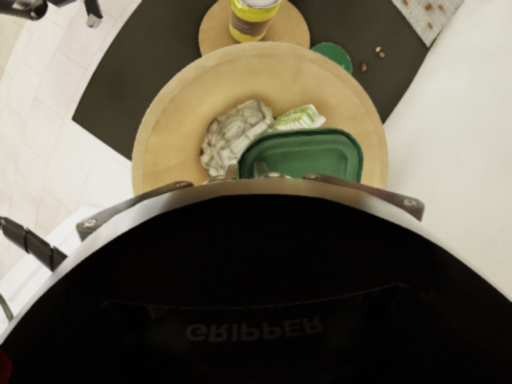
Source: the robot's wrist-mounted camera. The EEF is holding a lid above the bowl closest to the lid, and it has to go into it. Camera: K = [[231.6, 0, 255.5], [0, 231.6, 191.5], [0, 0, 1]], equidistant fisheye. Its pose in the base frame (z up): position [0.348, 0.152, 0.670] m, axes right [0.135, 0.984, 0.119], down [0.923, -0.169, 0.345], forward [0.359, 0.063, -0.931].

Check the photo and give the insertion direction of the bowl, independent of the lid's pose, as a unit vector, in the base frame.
[0.00, 0.00, -1.00]
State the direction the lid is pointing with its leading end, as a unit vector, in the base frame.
[-0.18, 0.02, -0.98]
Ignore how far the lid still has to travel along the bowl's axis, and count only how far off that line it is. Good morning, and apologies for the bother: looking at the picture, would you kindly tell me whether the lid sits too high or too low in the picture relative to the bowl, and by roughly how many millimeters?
Too high, by 22.7 mm
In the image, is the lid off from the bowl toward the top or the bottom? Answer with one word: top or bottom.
top
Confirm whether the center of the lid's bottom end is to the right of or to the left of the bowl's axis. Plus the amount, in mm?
Right, 5.7 mm
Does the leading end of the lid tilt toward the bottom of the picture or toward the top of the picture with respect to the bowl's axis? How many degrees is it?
Up, 11 deg
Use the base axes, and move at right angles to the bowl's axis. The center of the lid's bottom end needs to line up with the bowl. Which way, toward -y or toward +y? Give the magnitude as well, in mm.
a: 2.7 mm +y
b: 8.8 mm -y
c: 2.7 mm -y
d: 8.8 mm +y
b
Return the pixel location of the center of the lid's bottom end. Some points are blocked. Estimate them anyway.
(301, 189)
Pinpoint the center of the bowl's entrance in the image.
(273, 185)
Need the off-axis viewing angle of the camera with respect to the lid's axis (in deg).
35 deg
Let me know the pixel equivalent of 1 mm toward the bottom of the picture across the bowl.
0.9
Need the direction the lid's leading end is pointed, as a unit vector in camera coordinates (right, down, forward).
[-0.12, -0.51, 0.85]
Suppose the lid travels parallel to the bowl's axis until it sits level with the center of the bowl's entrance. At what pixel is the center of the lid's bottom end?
(279, 164)
